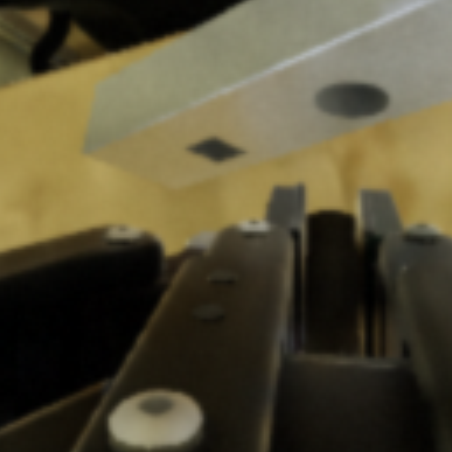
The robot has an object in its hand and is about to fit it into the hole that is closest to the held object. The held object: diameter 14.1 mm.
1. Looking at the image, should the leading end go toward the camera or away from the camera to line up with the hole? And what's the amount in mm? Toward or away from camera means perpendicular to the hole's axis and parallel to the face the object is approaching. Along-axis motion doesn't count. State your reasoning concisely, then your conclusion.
Leading end at (331, 223), hole at (351, 101)
Gap along the axis ≈ 31.6 mm
Pushed straight in, it lands at (333, 95)
Its miss has a component of 5.2 px toward the camera
Scale that way ≈ 1.94 px/mm
Offset = 5.2 / 1.94 = 2.7 mm
So: away, 2.7 mm
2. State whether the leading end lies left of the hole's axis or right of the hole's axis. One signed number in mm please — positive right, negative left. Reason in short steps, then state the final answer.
Leading end at (331, 223), hole at (351, 101)
Gap along the axis ≈ 31.6 mm
Pushed straight in, it lands at (333, 95)
Its miss has a component of 17.7 px left
Scale that way ≈ 4.16 px/mm
Offset = 17.7 / 4.16 = 4.3 mm
So: -4.3
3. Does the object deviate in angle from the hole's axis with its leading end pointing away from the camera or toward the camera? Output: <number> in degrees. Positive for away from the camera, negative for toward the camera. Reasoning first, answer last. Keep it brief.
If it were straight, the object would be seen about 72° from end-on
It's seen about 60° from end-on
Its back end leans 72 - 60 = 12° toward the camera, so its leading end points away from the camera
So: 12
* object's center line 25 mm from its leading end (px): (330, 338)
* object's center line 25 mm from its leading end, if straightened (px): (328, 346)
